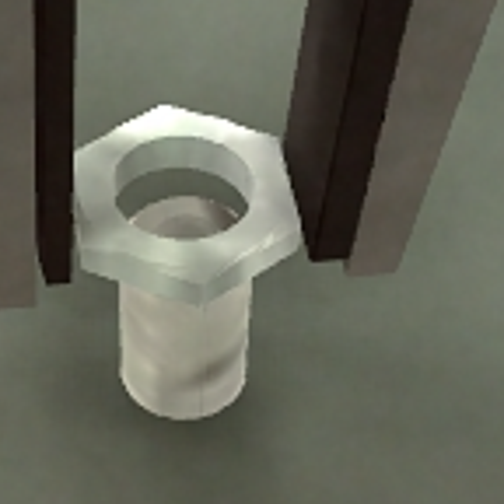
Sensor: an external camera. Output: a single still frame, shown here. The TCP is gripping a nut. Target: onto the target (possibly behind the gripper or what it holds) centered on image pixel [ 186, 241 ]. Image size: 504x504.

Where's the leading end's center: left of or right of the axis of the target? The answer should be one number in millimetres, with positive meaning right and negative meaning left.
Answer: -0.5
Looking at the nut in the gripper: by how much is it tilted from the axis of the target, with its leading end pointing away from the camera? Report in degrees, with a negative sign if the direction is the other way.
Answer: -2
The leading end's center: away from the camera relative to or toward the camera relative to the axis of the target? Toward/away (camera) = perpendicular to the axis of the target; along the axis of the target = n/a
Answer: away
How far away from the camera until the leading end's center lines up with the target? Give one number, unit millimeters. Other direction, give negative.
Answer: -0.9
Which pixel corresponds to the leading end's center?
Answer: [180, 217]
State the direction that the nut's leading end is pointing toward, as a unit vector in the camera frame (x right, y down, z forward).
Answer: [-0.01, 0.60, 0.80]
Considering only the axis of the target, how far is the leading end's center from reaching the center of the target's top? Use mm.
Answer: 1.9 mm
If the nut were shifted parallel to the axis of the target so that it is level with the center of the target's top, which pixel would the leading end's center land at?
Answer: [180, 233]
